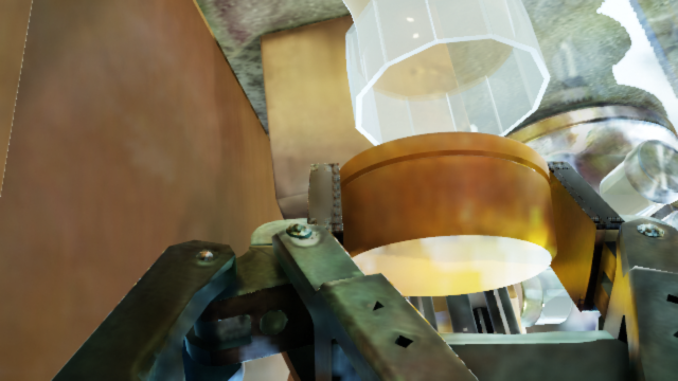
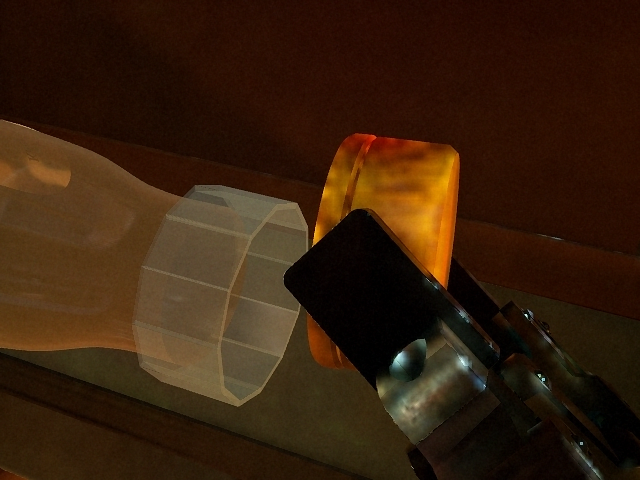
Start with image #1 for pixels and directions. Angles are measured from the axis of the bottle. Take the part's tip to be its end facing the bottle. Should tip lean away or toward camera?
away
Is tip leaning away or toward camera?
toward
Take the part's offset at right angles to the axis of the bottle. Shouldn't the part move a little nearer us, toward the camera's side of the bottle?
Yes
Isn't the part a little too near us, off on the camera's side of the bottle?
No
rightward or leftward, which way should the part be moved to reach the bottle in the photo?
rightward
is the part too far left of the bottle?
yes
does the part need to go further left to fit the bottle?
no
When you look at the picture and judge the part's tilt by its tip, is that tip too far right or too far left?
The tip is too far right.
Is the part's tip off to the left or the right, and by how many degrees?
The right, 7°
